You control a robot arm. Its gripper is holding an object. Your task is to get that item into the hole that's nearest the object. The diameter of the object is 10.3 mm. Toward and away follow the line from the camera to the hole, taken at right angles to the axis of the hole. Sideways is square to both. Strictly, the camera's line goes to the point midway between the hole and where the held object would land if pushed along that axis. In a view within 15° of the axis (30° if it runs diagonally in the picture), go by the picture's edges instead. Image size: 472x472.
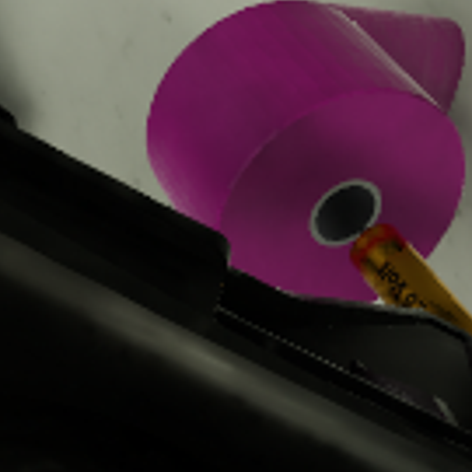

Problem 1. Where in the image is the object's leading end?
(372, 244)
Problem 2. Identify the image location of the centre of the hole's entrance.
(345, 213)
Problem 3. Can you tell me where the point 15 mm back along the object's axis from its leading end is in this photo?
(417, 297)
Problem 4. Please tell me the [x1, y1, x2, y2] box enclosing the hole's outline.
[315, 185, 375, 241]
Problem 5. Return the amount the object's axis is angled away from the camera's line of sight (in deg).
52 deg
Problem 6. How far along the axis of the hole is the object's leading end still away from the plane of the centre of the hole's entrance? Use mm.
10.2 mm
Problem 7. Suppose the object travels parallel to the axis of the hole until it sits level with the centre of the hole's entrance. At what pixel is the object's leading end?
(346, 212)
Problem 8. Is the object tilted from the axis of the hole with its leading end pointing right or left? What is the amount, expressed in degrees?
Left, 1 deg
